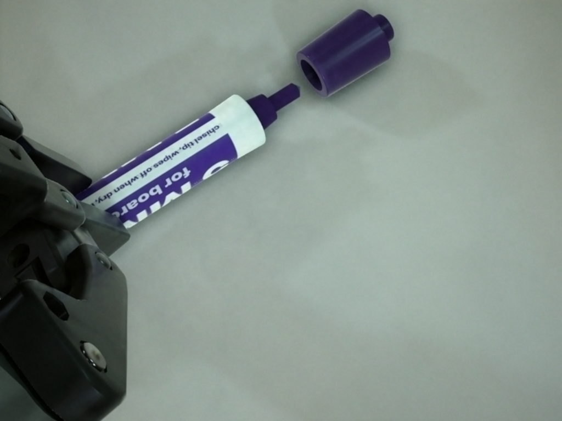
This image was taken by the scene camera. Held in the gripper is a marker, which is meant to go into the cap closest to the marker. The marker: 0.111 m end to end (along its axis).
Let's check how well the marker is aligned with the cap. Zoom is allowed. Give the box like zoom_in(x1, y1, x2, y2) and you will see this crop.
zoom_in(220, 20, 350, 150)
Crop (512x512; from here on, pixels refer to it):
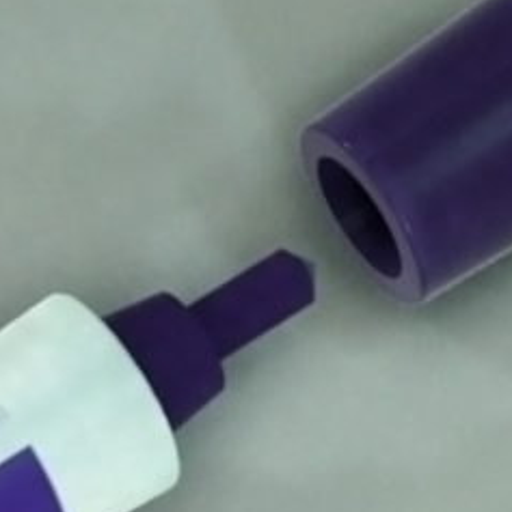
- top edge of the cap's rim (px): (319, 157)
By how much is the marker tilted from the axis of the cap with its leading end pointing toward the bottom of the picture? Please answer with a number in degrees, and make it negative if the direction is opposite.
1
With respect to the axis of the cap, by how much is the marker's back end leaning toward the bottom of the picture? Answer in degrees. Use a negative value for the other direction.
-1
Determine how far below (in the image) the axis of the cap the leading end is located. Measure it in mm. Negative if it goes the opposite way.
1.1
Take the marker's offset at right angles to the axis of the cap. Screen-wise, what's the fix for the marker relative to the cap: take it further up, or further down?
Take it further up on the screen.
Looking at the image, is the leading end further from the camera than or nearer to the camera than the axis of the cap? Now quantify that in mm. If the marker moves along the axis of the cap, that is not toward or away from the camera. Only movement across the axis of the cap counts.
nearer, 2.5 mm
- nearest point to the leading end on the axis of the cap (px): (300, 256)
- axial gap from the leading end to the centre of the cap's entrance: 5.7 mm
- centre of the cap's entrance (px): (359, 217)
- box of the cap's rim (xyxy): [316, 156, 402, 278]
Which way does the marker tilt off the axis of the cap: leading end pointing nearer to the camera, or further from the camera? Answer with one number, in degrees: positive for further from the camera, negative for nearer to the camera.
4
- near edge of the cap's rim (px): (377, 205)
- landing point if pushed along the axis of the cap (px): (374, 224)
